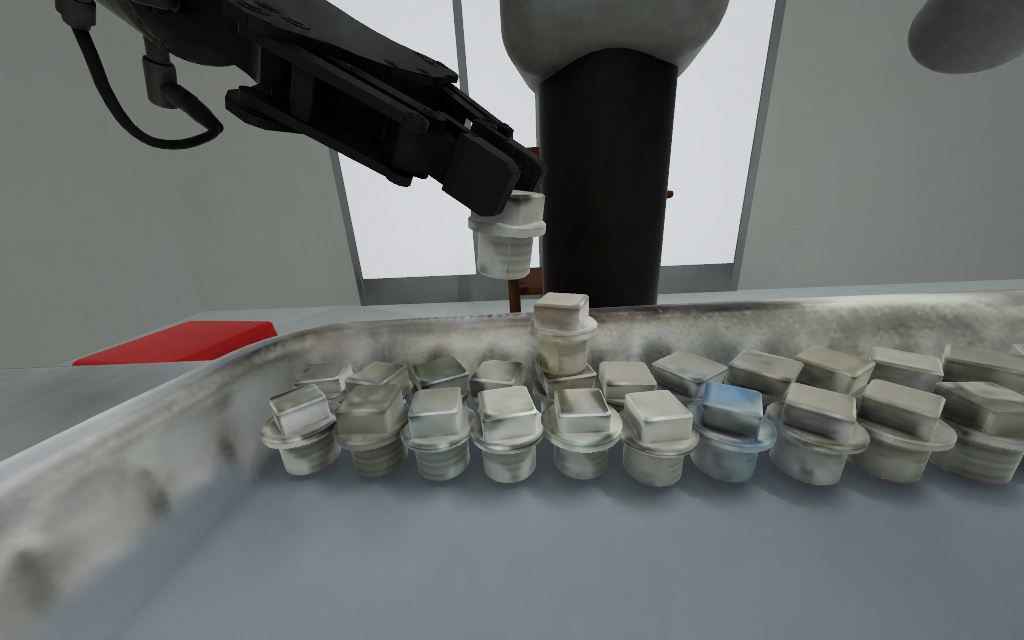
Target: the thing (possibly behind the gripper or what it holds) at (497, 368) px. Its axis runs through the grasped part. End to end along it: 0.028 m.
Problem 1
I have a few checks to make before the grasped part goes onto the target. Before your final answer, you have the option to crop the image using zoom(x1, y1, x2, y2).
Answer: zoom(370, 160, 650, 440)
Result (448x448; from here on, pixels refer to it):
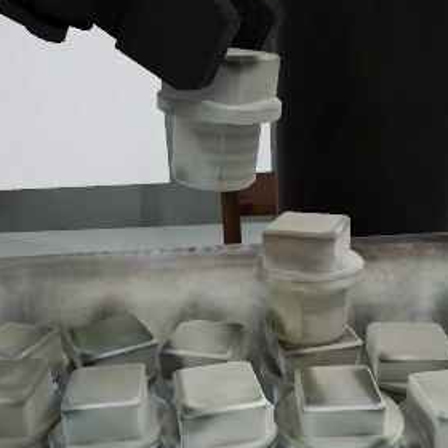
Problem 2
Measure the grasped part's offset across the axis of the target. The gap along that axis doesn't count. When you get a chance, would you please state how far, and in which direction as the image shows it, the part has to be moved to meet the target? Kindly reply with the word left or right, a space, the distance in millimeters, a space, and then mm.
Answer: left 4.7 mm
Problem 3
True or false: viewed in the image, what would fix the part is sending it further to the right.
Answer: False
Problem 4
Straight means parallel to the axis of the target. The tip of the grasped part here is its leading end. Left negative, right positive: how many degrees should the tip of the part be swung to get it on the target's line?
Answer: 8°
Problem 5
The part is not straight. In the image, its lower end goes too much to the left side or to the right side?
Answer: left
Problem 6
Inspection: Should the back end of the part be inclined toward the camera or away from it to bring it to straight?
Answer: The back end should be inclined 6° away from the camera.
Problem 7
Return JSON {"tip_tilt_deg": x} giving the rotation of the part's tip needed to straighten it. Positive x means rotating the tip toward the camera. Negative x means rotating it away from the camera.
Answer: {"tip_tilt_deg": 6}
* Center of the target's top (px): [204, 334]
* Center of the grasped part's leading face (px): [213, 179]
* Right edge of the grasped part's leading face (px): [254, 181]
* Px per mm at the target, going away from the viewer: 1.8
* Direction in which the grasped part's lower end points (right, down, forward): [-0.08, 0.90, 0.42]
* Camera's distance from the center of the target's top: 14.6 cm
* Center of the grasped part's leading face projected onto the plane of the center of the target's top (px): [222, 333]
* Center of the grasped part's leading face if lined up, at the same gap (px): [192, 180]
